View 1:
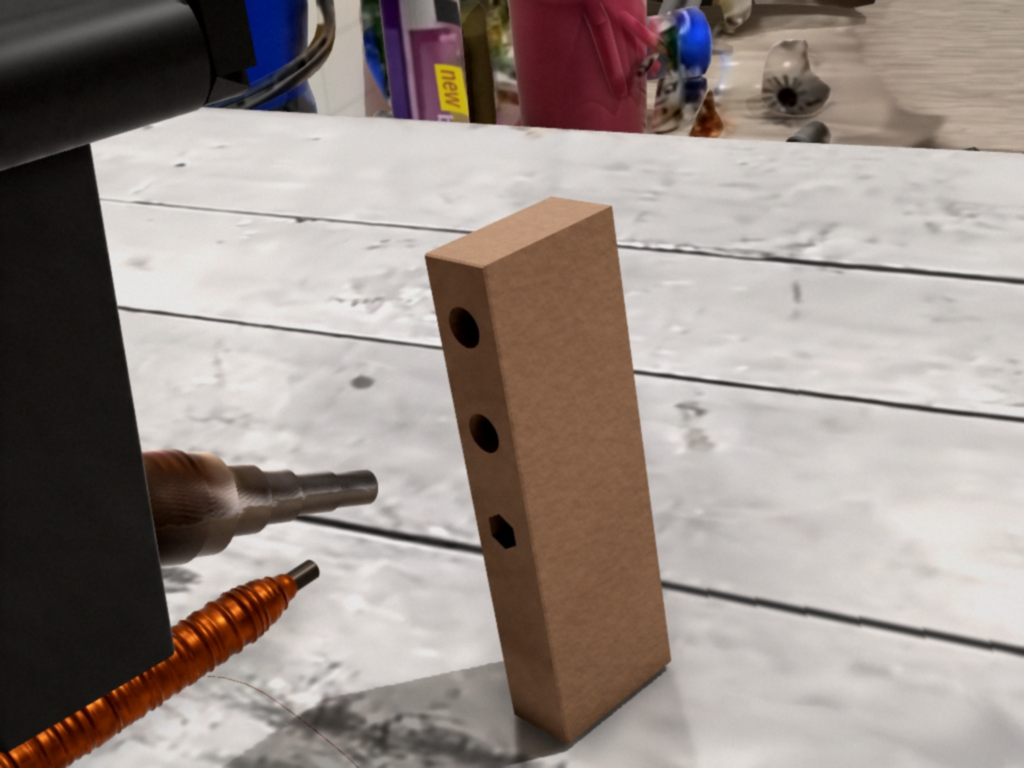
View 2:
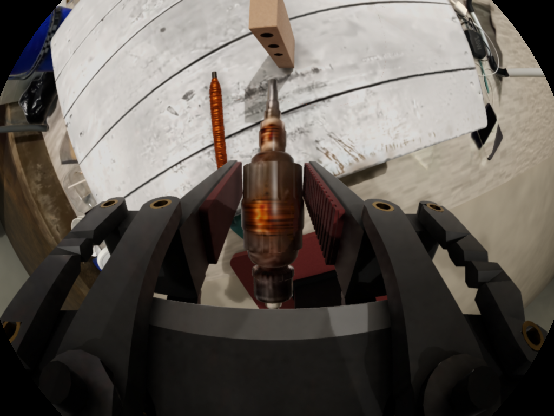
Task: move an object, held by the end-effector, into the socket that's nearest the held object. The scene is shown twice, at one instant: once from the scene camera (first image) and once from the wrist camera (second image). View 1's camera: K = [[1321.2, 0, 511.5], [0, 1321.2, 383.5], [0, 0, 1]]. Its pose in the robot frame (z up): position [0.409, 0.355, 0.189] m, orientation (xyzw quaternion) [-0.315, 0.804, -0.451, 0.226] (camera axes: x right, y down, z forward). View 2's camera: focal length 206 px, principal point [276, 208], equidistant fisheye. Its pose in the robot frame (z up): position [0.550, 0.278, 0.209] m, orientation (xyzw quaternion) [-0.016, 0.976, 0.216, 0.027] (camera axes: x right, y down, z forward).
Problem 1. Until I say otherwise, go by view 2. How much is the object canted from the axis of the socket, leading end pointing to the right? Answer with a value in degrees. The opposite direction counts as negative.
-1
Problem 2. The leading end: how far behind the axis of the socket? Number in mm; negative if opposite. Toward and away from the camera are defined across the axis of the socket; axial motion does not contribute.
-3
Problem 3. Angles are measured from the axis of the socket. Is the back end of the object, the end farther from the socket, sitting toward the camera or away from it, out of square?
Toward the camera
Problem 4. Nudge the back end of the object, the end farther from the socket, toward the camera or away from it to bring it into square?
Away from it
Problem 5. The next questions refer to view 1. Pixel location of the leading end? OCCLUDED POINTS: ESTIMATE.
[369, 486]
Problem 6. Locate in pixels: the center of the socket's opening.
[483, 433]
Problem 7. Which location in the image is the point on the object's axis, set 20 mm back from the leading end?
[273, 496]
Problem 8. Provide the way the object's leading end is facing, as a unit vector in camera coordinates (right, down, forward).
[0.65, -0.02, 0.76]
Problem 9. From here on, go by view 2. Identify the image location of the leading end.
[272, 80]
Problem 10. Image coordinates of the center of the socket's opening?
[273, 46]
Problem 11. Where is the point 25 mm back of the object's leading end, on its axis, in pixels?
[272, 113]
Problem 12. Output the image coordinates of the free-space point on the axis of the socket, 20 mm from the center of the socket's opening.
[272, 72]
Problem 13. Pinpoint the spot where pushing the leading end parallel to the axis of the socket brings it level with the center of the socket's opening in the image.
[273, 44]
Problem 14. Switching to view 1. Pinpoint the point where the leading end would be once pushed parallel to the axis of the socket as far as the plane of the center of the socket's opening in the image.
[483, 421]
